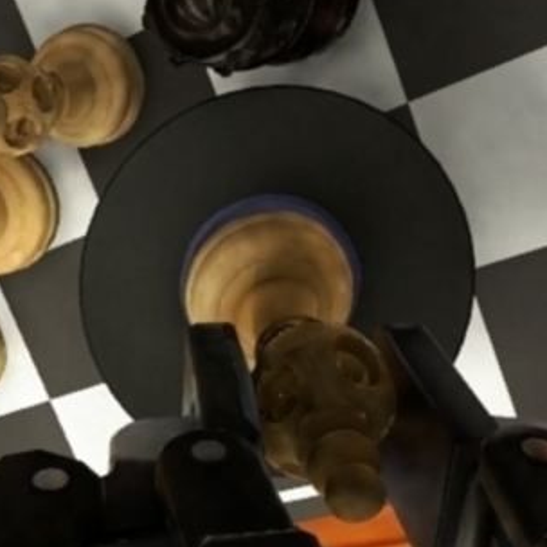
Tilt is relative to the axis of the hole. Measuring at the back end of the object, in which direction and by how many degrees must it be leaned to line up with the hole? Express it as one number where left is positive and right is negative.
+12°
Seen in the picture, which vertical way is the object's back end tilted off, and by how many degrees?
Down, 25°
